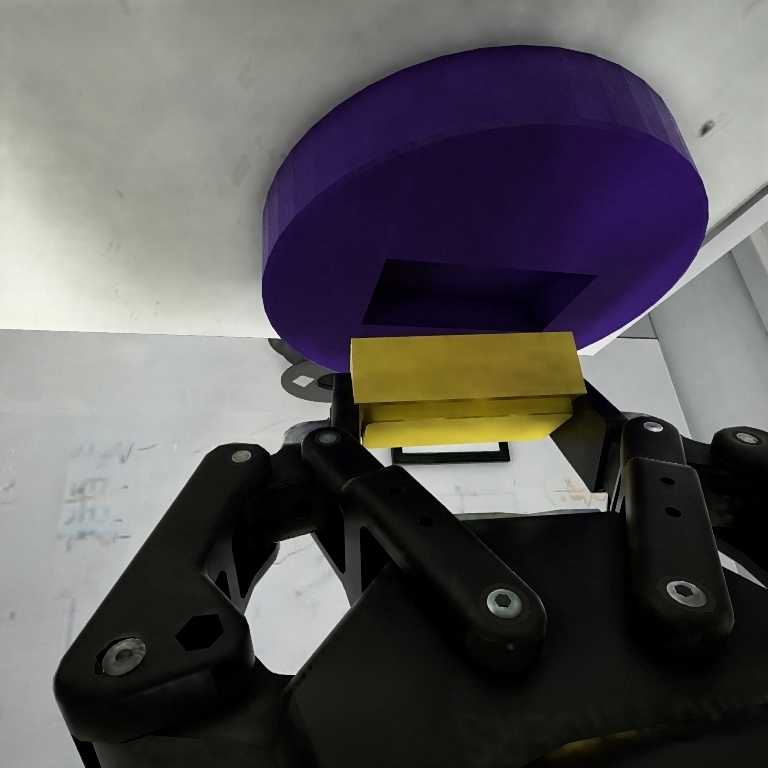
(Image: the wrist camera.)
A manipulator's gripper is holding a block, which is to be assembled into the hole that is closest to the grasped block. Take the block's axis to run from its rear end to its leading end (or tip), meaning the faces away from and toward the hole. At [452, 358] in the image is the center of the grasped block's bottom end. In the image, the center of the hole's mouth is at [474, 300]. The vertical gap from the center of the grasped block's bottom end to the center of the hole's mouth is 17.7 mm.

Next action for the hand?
Roll the block 9.6° clockwise, as seen from its rear end. Shift the block 9.8 mm right and 2.1 mm towards the camera. Then guide it straight in.
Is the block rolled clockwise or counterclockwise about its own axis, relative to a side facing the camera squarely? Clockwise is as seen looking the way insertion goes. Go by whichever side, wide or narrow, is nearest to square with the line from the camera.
clockwise
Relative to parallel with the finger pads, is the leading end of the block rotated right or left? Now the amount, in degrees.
left, 1.4°
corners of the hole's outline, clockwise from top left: [386, 258], [598, 275], [540, 332], [361, 324]
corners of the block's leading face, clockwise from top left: [351, 338], [572, 331], [534, 375], [349, 382]
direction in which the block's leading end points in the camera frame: [-0.07, -0.92, 0.38]
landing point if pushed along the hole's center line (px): [445, 310]
